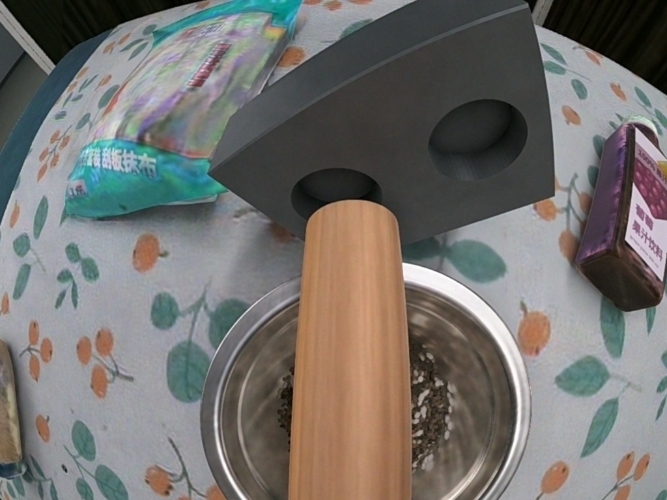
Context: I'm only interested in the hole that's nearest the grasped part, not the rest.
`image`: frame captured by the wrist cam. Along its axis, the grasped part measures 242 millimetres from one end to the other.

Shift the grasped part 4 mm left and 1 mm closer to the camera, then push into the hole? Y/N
Yes. It's already straight, so go ahead.
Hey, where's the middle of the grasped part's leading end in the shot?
(352, 227)
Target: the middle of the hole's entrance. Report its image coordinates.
(337, 201)
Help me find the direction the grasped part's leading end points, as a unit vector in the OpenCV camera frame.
[0.02, -0.86, 0.50]
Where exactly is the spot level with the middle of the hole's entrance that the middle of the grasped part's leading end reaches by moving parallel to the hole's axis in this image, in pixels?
(351, 203)
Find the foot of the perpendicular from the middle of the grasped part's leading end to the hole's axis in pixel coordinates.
(337, 225)
